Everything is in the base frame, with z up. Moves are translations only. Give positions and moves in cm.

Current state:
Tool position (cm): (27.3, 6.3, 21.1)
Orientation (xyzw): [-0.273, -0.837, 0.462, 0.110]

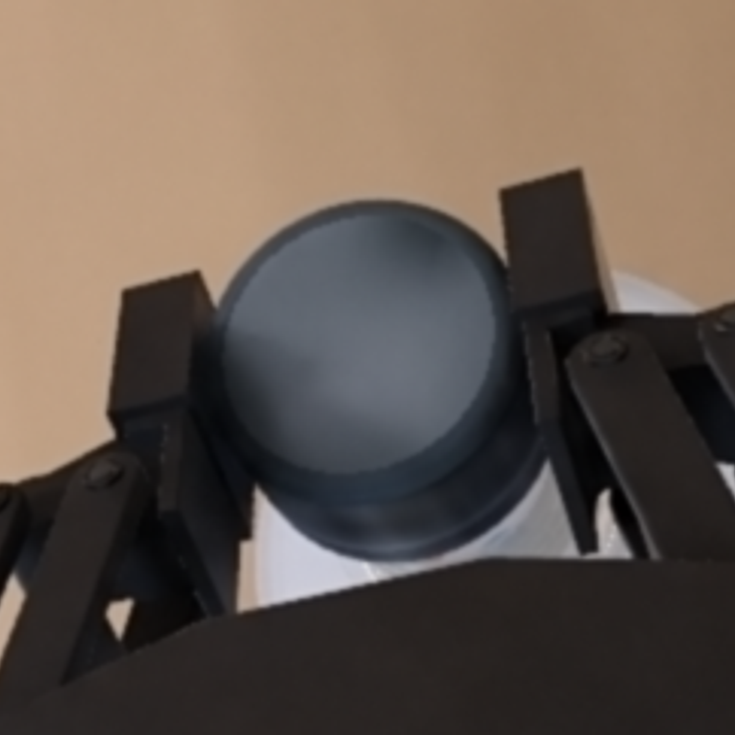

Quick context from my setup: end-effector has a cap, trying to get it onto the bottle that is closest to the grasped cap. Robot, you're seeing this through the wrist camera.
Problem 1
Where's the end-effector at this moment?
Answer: (27.3, 6.3, 21.1)

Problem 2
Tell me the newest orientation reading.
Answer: [-0.273, -0.837, 0.462, 0.110]

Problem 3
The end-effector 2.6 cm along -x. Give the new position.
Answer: (24.7, 6.3, 21.1)
